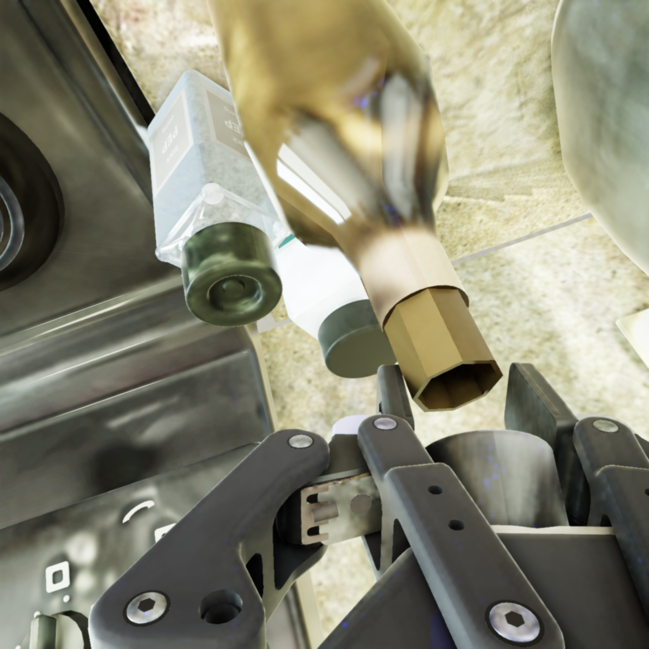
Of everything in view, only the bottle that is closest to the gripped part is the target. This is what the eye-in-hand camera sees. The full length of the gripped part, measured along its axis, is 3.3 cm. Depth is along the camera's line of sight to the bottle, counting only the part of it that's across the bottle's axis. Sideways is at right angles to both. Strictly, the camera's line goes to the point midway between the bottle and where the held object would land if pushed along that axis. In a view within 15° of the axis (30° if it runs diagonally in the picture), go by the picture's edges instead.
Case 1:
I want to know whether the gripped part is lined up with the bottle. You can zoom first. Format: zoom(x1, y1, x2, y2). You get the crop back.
zoom(320, 260, 630, 570)
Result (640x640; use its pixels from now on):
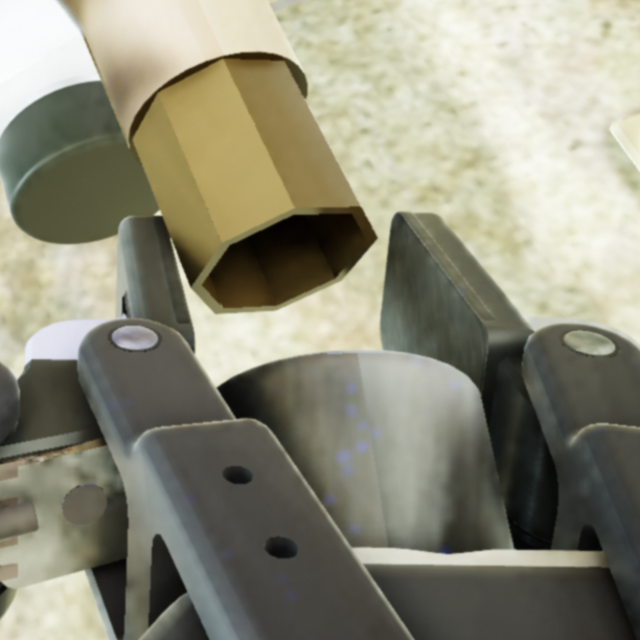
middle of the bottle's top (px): (285, 262)
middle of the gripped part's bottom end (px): (335, 399)
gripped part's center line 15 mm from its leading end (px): (354, 533)
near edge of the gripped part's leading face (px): (312, 346)
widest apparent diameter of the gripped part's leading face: 278 px
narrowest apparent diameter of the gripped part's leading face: 100 px
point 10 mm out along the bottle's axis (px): (315, 328)
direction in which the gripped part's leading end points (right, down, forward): [0.02, -0.83, 0.56]
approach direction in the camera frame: [-0.24, -0.76, 0.61]
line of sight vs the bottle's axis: 63 degrees
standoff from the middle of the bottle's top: 22.1 mm
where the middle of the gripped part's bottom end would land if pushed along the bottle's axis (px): (264, 241)
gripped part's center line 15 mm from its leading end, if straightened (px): (392, 525)
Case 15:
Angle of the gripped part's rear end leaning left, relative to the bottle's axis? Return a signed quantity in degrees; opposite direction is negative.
15
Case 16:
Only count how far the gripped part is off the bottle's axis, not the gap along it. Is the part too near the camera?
Yes
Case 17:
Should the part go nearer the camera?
No
